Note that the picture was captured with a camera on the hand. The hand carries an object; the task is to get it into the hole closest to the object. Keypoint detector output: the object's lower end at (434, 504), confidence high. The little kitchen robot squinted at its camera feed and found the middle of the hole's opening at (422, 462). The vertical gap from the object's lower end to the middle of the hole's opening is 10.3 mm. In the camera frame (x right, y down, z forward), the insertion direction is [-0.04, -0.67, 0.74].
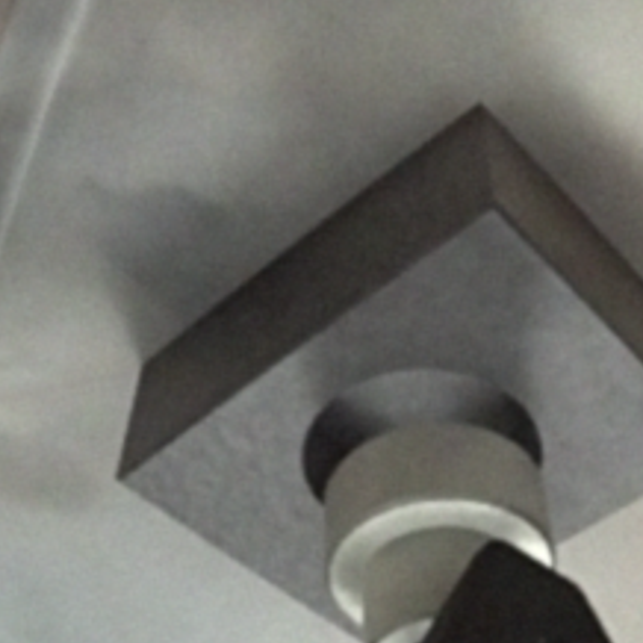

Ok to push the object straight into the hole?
No. Shift the object 2 mm further from the camera. Then push it straight in.
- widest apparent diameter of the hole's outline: 242 px
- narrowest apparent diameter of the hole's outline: 172 px
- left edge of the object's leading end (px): (324, 510)
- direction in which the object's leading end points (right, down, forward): [-0.07, -0.67, 0.74]
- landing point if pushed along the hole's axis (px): (432, 449)
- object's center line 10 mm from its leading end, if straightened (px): (437, 561)
